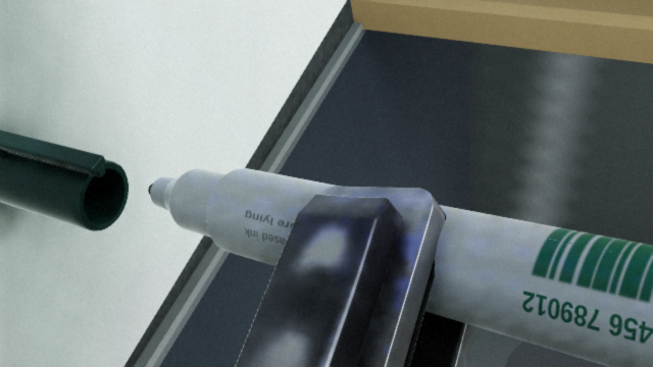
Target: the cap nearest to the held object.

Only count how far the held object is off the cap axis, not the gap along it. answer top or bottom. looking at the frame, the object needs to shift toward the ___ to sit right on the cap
bottom

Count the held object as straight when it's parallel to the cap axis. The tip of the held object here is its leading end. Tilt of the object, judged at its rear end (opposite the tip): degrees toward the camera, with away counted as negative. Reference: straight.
16°
